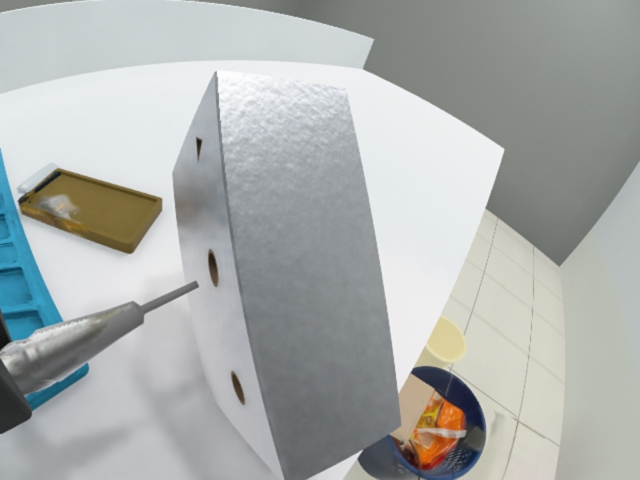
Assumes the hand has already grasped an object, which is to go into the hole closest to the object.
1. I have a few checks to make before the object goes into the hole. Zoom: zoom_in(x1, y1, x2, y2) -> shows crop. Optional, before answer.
zoom_in(60, 200, 240, 380)
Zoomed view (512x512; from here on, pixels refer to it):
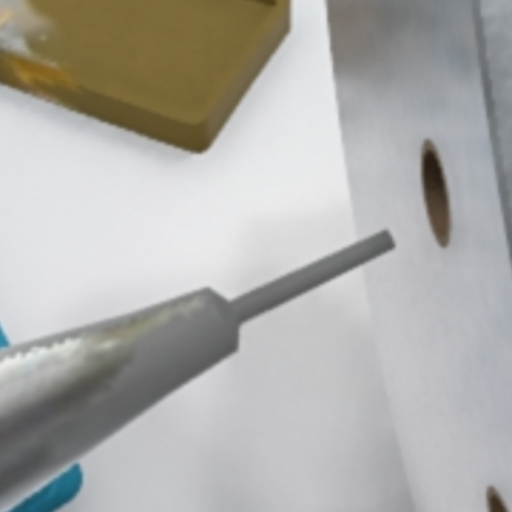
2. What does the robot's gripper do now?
Tilt the object's tail end 15 deg up in the image, pivoting on its leading end. Move the object 3.5 mm up in the image and 0.7 mm toward the camera. Then guide it straight in.
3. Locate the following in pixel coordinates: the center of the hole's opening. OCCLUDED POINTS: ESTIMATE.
(434, 193)
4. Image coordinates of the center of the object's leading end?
(390, 238)
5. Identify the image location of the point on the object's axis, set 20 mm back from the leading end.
(202, 328)
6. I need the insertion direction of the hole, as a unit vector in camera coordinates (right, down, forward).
[0.83, -0.12, 0.55]
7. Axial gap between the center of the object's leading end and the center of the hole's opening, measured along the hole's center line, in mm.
4.9 mm
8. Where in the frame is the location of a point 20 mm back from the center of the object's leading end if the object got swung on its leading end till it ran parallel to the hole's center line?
(184, 271)
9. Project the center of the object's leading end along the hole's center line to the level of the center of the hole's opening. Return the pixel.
(439, 230)
